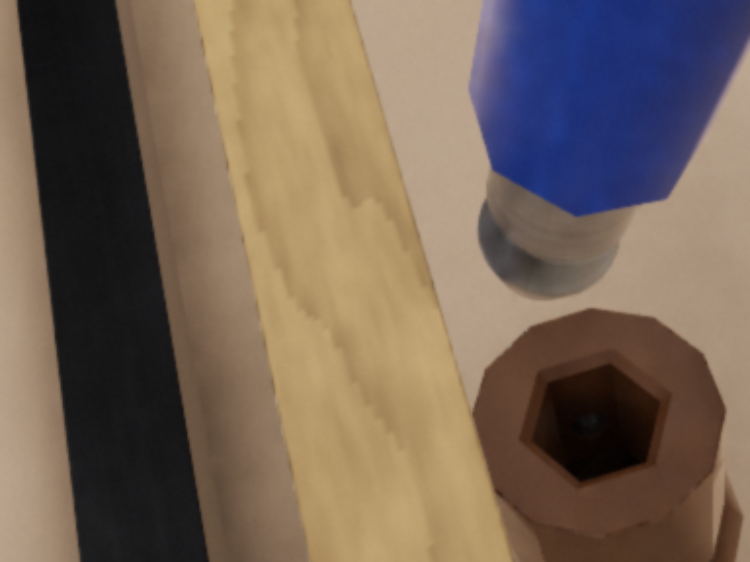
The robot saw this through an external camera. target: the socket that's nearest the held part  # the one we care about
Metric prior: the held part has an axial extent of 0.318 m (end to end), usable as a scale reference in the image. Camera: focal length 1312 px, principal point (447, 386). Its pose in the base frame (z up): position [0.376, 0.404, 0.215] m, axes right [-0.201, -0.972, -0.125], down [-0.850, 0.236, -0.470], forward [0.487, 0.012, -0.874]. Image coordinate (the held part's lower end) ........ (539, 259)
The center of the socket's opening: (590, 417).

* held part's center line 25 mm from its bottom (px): (590, 104)
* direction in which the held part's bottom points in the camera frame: [-0.08, 0.35, 0.93]
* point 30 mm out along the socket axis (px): (580, 271)
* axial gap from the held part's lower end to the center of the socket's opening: 36 mm
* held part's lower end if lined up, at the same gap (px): (578, 234)
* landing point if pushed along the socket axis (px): (560, 437)
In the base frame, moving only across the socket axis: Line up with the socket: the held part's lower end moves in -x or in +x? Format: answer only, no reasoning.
+x
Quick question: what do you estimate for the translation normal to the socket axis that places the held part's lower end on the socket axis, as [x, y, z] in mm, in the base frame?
[1.6, -3.9, 0.0]
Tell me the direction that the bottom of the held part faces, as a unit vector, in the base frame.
[0.18, 0.17, -0.97]
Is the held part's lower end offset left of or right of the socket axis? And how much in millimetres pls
left, 4 mm
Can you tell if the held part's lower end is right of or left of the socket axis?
left
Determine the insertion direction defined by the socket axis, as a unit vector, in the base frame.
[0.00, 0.00, -1.00]
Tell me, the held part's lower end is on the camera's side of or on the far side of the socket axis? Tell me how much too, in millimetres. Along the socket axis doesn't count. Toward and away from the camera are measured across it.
camera's side, 2 mm
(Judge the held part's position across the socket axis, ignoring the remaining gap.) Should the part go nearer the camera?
No
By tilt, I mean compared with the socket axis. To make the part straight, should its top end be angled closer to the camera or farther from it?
It should be angled farther from the camera.
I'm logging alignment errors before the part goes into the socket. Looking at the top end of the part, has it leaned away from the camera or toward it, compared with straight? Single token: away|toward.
toward
